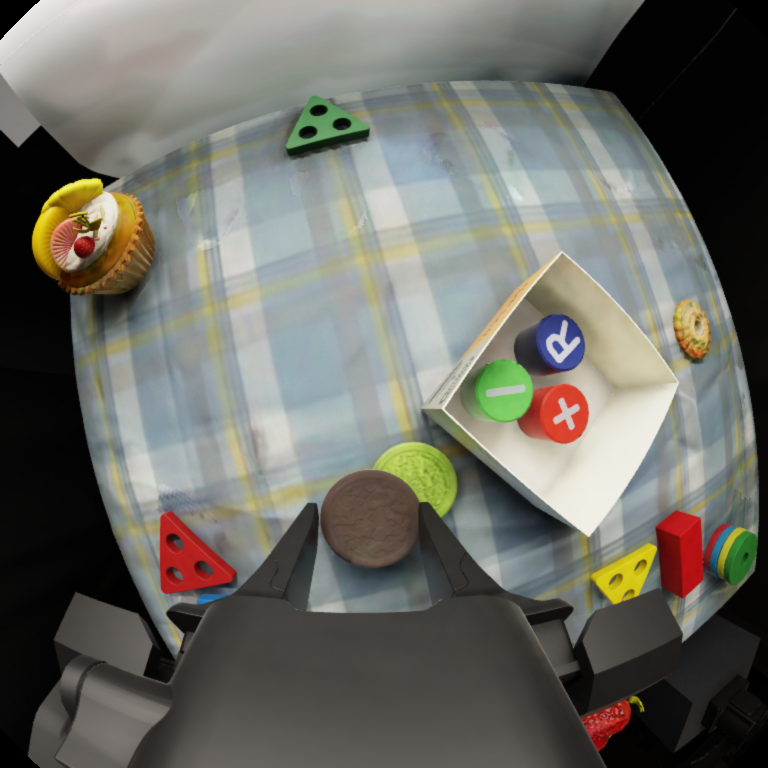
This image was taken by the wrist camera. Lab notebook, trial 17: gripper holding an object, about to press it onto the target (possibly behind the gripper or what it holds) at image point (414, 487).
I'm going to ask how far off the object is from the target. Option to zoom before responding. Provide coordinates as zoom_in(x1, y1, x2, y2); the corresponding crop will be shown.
zoom_in(150, 280, 470, 600)
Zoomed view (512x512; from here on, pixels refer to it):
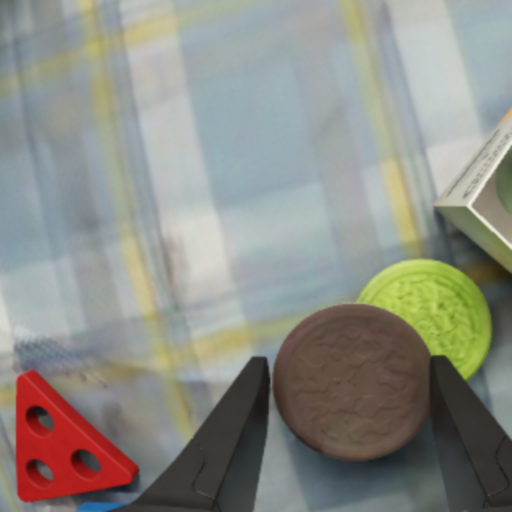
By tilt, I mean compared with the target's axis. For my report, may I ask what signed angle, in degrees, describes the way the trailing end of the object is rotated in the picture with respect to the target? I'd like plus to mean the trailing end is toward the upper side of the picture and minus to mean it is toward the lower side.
+8°
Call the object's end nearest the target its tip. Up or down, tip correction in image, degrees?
Up 8°
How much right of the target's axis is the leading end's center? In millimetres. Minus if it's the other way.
-22
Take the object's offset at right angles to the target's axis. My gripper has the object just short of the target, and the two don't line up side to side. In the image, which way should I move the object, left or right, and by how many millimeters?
Right, 22 mm
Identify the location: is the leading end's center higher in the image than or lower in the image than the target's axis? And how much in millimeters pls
lower, 10 mm
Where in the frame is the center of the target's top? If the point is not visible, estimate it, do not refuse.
[423, 331]
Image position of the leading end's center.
[354, 380]
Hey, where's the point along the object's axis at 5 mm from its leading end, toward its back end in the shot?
[354, 383]
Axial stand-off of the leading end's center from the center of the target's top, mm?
Hard to tell when looking along the axis: roughly 3 to 22 mm. A look from the side would help.
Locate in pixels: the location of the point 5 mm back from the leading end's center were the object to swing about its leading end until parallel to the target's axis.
[354, 385]
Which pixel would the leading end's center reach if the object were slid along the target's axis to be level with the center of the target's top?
[354, 363]
